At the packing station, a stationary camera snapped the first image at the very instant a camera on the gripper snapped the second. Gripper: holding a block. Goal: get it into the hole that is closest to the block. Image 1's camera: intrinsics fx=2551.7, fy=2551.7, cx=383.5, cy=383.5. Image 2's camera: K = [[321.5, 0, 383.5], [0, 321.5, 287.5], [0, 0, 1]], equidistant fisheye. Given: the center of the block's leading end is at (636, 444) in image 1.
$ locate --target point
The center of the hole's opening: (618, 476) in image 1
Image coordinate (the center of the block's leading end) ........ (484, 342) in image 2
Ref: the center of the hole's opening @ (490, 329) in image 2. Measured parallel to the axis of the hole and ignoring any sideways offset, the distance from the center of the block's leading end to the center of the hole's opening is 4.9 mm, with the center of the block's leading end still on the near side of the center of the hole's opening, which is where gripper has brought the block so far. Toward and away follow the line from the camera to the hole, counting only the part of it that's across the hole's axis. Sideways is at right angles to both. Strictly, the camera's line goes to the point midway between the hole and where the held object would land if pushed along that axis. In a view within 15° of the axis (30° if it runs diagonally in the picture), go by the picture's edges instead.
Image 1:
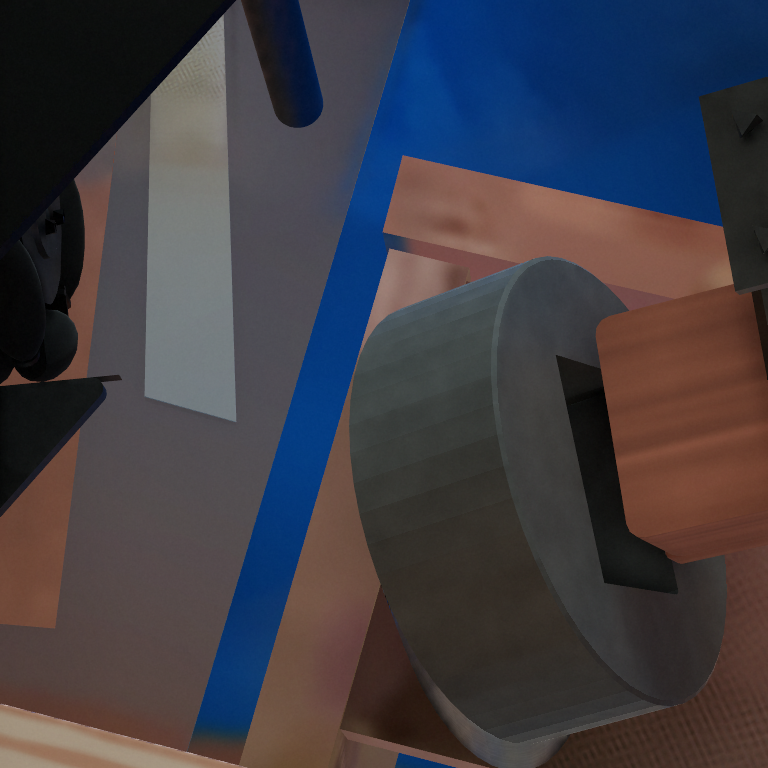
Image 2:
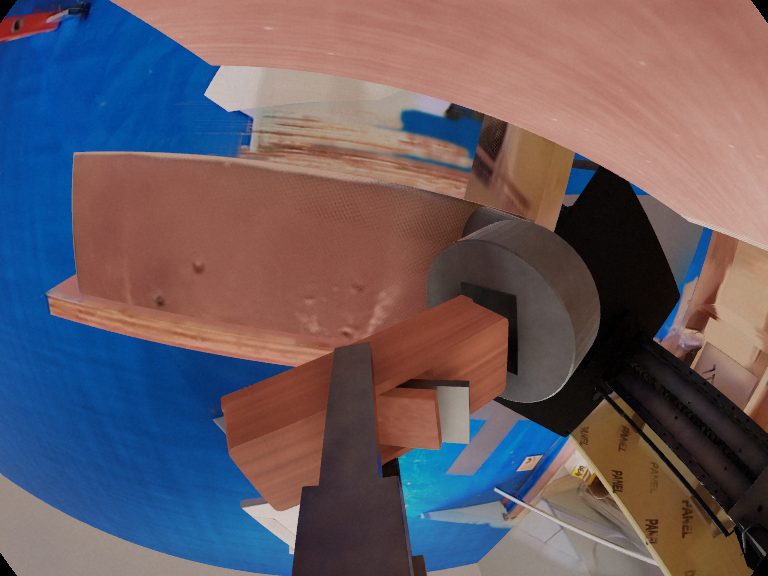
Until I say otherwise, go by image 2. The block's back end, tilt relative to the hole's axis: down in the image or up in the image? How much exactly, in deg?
8° up
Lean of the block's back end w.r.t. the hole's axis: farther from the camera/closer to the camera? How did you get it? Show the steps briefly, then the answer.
Leading end at (484, 342)
50 mm back along its center line: (387, 395)
If it were straight, that would be at (399, 409)
The difference has a component of 3.1 px farther from the camera
At about 0.86 px/mm, that's 3.1 / 0.86 = 3.6 mm
Its back end leans asin(3.6 / 50) = 4° that way, so its leading end points closer to the camera
Answer: farther
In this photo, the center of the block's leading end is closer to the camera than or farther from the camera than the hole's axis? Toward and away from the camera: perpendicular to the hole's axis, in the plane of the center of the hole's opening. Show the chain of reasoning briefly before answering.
Image 2: leading end at (484, 342), hole at (490, 329)
Image 1: leading end at (636, 444), hole at (618, 476)
Let g be the gap along the axis, d the offset away from image 2's camera, and s the offset downward in image 2
s ≈ 3.2 mm
In image 2 it looks 5.7 mm out along the axis: 0.76 g + 0.65 d - 0.01 s = 5.7
In image 1 it looks -4.4 mm across the axis (down is positive): -0.55 d - 0.83 s = -4.4
Solving: g = 4.8 mm, d = 3.2 mm
Answer: farther
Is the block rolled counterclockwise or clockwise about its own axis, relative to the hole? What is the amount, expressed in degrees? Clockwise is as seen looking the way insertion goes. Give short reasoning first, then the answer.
Across its leading end, its midline runs from (483, 303) to (484, 376)
Matched to the hole, that would run from (482, 303) to (485, 377)
So it's rolled about 2° clockwise
Answer: 2° clockwise
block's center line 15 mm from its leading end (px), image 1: (716, 425)
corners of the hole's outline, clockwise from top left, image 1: (555, 354), (631, 378), (679, 595), (604, 582)
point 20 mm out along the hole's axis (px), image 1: (718, 444)
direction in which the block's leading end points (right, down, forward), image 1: [-0.91, 0.23, 0.35]
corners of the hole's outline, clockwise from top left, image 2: (460, 281), (516, 295), (517, 375), (469, 354)
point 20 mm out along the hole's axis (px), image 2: (461, 352)
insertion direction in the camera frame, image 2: [0.78, -0.41, 0.47]
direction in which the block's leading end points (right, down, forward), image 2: [0.87, -0.34, 0.36]
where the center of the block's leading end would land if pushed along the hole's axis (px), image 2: (491, 337)
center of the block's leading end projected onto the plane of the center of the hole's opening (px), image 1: (612, 452)
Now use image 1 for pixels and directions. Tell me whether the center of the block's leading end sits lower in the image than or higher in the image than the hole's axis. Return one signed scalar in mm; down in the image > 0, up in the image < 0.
-4.4
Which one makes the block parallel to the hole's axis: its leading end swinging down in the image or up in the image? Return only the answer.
down
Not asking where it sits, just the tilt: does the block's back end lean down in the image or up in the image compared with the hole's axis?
down
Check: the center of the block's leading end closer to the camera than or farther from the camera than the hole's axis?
farther
